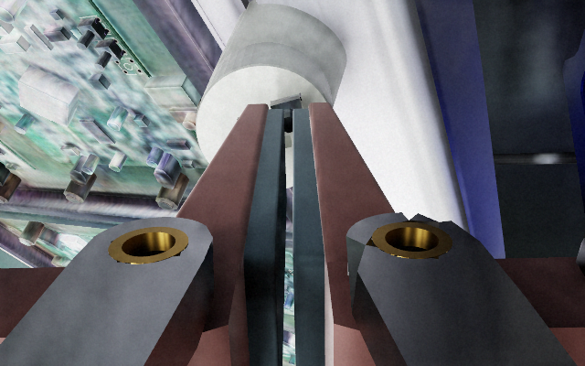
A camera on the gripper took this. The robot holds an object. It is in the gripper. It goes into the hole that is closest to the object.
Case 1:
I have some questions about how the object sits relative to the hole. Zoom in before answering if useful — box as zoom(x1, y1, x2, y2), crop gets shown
zoom(170, 10, 360, 200)
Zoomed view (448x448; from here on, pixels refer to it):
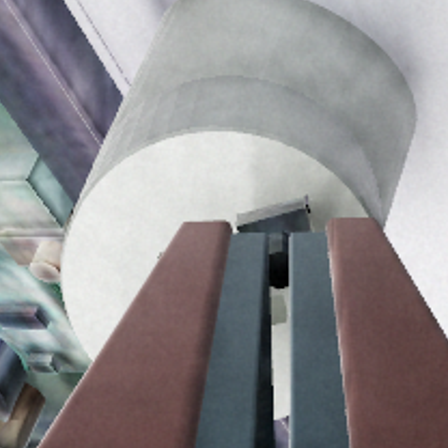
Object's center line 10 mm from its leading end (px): x=279, y=268
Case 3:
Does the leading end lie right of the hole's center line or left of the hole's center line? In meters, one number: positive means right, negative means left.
0.0045
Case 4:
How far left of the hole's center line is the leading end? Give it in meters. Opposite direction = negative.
-0.0045
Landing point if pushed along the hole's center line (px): x=280, y=224
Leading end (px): x=280, y=232
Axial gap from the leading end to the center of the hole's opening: 0.0019 m
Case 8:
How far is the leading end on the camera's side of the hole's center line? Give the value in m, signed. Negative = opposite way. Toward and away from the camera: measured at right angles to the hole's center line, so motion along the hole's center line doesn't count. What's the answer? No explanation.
0.0069
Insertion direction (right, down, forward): [0.02, -0.51, 0.86]
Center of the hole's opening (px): x=224, y=287
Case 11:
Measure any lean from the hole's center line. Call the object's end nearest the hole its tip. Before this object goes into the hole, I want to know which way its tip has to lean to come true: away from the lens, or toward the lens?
Toward the lens
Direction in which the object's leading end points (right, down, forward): [0.00, -0.41, 0.91]
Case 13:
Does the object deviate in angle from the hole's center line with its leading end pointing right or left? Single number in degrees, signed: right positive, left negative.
0
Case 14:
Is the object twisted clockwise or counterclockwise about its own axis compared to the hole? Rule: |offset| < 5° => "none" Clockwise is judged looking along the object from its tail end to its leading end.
none
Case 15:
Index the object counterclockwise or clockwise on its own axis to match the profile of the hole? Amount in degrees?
Clockwise, 1°
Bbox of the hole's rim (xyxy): [155, 228, 290, 344]
